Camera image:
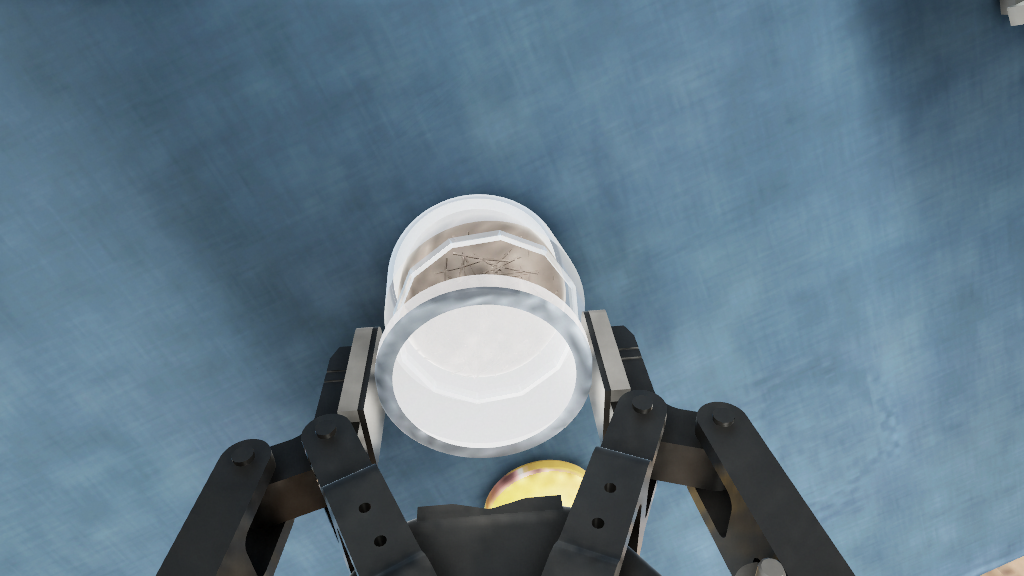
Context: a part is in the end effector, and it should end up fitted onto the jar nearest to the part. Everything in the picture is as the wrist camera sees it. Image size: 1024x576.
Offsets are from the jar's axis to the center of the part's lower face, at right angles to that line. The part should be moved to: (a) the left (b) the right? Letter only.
b

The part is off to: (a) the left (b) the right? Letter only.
a

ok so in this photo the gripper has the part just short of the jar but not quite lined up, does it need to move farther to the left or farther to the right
farther to the right

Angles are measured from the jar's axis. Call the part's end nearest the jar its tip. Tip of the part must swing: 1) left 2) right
1

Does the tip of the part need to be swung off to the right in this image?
No.

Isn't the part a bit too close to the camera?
No

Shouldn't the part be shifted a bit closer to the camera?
Yes

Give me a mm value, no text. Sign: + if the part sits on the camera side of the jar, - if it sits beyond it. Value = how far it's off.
-9.6

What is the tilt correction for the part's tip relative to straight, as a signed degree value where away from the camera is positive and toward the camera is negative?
+6°
